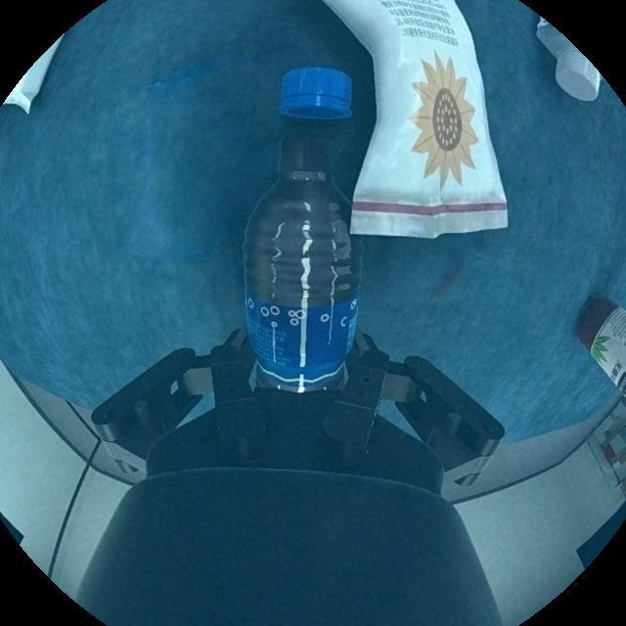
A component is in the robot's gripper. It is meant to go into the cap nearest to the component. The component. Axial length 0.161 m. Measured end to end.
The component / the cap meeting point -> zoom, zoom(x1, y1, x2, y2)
zoom(170, 40, 440, 310)
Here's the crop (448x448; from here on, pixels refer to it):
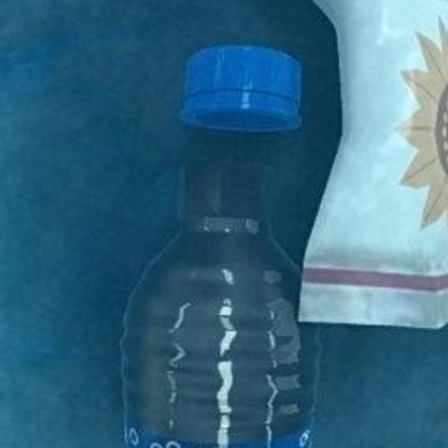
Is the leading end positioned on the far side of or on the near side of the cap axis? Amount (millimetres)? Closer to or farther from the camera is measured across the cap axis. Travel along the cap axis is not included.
Unclear from this view: probably between 8.0 mm to the near side and 3.0 mm to the far side. A closer look or another angle would help.
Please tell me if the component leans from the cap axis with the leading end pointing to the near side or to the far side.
far side
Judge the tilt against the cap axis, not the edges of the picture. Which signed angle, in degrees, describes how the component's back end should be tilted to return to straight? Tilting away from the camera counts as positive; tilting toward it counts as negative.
+7°
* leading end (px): (227, 169)
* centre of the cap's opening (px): (240, 120)
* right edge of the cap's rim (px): (287, 124)
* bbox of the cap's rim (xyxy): [194, 111, 287, 128]
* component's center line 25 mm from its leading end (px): (224, 258)
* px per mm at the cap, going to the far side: 0.7
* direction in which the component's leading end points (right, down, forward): [0.04, -0.90, -0.44]
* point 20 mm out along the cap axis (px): (236, 188)
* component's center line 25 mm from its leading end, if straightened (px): (223, 258)
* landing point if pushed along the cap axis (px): (230, 117)
